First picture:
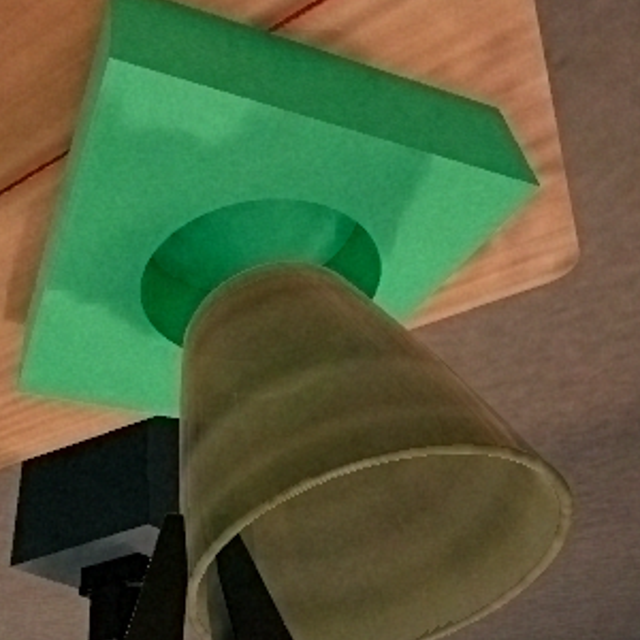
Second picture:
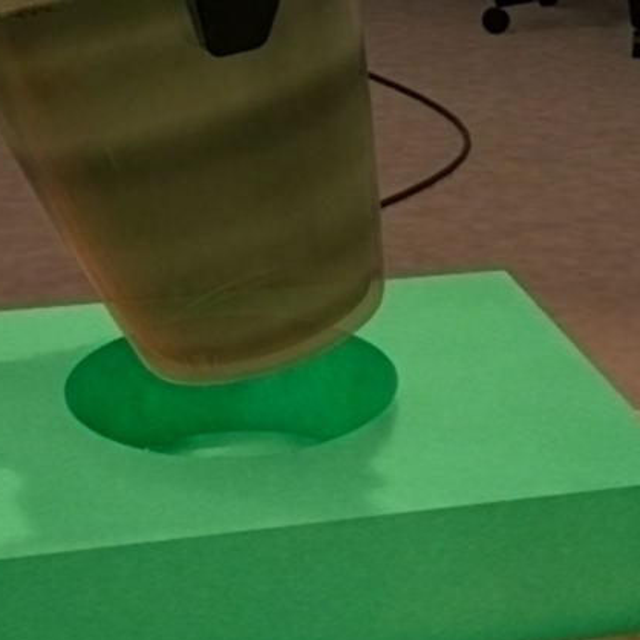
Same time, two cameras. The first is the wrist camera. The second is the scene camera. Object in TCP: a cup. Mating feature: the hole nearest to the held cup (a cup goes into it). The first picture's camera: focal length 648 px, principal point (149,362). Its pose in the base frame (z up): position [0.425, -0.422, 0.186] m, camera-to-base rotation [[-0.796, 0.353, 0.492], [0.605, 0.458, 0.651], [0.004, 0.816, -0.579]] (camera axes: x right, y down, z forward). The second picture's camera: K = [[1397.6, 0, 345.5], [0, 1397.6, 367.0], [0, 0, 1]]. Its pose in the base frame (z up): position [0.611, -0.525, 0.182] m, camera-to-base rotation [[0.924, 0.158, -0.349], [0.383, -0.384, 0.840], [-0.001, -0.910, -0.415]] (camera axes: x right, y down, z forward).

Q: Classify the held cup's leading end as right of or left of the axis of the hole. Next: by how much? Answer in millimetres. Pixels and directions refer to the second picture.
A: 7 mm right
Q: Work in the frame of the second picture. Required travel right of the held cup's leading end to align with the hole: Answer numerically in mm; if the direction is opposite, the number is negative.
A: -7
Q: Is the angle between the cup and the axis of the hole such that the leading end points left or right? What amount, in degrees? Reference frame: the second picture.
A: 16° right
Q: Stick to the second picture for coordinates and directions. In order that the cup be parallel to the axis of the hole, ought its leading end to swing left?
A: Yes
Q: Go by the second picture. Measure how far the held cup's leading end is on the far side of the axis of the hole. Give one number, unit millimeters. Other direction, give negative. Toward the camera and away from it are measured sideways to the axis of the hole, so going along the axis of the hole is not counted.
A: 8
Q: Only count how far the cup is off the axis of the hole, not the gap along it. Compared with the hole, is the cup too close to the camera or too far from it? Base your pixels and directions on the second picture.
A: Too far
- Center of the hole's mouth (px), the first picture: (258,291)
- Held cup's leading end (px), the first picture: (270,334)
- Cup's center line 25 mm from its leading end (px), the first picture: (294,391)
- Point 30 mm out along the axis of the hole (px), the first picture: (269,375)
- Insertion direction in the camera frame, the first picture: [0.00, -0.82, 0.58]
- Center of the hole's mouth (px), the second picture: (232,379)
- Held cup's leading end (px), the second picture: (265,327)
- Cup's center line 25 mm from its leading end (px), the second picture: (230,220)
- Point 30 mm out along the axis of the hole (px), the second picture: (227,244)
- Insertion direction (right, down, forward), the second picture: [0.00, 0.91, 0.42]
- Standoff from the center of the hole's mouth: 8 mm
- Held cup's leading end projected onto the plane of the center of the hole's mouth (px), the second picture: (266,361)
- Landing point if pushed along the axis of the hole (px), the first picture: (267,313)
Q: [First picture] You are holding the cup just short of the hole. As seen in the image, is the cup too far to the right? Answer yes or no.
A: Yes
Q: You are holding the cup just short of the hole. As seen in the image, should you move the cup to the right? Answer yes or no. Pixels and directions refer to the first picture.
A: No
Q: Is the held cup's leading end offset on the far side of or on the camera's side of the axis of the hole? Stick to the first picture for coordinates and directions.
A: Far side
